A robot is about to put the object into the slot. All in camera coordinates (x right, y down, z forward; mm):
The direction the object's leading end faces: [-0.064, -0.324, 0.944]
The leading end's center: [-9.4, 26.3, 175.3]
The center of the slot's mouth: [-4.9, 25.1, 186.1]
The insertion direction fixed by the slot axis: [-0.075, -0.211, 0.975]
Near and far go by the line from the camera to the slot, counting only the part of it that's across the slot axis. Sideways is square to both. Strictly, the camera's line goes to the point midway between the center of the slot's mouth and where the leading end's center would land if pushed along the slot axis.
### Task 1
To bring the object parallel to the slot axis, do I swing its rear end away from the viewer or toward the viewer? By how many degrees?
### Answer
toward, 7 deg

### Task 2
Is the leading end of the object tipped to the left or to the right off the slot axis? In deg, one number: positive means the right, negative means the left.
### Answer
1

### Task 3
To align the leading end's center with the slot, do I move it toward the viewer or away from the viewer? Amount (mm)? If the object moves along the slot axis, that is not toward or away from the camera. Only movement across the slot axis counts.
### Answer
away, 1.5 mm

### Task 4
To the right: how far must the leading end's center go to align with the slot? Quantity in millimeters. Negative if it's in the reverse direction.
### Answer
5.2
